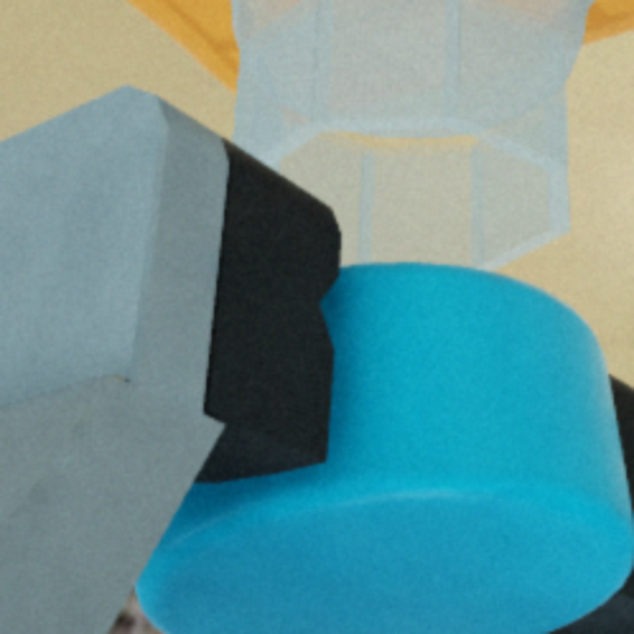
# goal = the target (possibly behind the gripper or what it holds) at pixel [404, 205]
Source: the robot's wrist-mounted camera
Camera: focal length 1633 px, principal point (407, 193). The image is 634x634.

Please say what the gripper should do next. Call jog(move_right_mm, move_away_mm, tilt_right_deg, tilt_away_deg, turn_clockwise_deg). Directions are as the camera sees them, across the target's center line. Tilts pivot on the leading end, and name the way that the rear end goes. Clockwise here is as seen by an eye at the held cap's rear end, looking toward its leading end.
jog(1.9, 3.6, -6, 5, 0)
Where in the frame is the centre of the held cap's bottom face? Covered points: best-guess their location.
(371, 377)
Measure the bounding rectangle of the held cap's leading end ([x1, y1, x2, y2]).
[137, 254, 602, 475]
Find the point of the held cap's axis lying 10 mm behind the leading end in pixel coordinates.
(382, 518)
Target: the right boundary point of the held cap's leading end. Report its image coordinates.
(601, 362)
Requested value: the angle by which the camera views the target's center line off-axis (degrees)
61°
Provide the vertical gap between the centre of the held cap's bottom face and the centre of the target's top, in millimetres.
15.1 mm
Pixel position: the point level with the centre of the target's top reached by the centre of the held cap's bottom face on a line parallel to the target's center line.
(379, 180)
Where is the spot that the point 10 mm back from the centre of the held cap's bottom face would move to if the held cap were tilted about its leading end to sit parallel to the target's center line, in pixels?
(365, 523)
